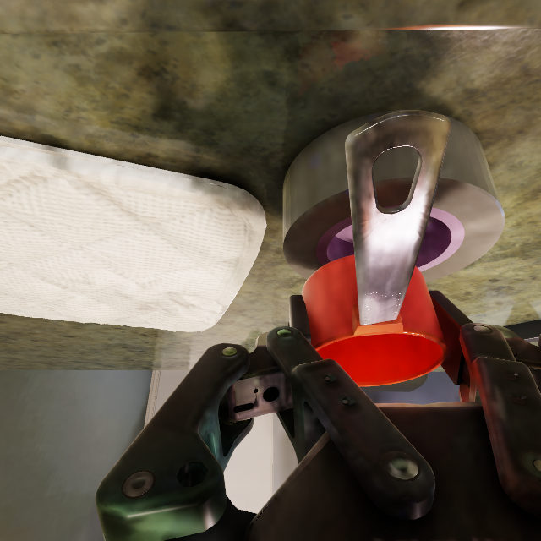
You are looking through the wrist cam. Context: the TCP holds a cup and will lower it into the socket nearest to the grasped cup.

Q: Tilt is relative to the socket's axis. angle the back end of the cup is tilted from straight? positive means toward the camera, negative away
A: +7.7°

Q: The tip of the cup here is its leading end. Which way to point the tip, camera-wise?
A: Toward the camera.

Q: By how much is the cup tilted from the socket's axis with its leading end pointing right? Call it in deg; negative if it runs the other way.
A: -3.1

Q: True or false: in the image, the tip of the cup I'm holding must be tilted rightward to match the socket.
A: True

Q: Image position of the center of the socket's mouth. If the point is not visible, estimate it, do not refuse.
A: x=386, y=248

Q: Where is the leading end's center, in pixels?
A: x=360, y=285

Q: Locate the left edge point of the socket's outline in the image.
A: x=327, y=256

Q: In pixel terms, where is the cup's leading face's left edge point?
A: x=305, y=293

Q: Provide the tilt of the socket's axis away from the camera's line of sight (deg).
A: 60.3

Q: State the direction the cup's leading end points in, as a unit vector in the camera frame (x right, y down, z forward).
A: [0.00, -0.81, 0.59]

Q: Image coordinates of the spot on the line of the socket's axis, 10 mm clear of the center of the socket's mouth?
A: x=389, y=268

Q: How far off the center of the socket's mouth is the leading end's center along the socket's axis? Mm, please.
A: 16.8 mm

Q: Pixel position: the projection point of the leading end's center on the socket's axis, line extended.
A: x=391, y=282

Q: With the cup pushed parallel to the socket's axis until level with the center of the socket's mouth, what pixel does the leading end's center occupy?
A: x=356, y=251

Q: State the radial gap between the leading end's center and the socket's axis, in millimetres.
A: 13.1
